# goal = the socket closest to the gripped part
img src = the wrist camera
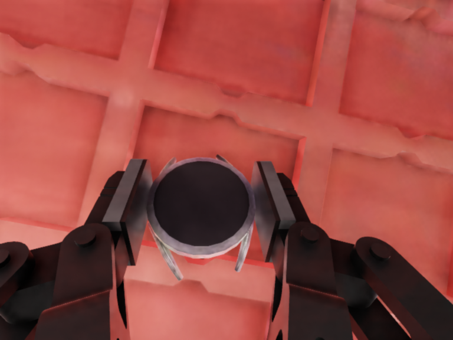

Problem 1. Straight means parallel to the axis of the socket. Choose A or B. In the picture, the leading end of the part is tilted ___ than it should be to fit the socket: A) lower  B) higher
A
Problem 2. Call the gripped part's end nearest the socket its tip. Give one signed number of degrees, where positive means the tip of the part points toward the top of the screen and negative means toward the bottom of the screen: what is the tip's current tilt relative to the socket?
-31.0
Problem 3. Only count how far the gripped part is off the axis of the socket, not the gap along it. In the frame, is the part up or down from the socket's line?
It's down from the line in the frame.
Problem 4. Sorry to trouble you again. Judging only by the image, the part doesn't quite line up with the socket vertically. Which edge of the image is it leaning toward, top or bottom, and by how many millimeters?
Bottom, 11.6 mm
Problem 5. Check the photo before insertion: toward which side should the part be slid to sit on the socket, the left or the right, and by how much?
The right, 5.2 mm
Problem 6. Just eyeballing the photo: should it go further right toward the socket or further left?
It should go further right.
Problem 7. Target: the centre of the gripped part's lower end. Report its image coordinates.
(201, 210)
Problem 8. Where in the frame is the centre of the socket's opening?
(212, 184)
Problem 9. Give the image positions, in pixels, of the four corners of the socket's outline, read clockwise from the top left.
(141, 89), (308, 128), (282, 279), (103, 247)
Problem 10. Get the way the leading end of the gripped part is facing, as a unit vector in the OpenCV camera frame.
[-0.10, 0.57, 0.82]
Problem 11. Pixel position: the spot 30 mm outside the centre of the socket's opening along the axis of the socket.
(215, 184)
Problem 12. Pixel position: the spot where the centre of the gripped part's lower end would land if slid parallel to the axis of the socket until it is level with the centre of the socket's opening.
(201, 207)
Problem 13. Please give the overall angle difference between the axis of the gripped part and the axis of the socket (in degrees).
31.0
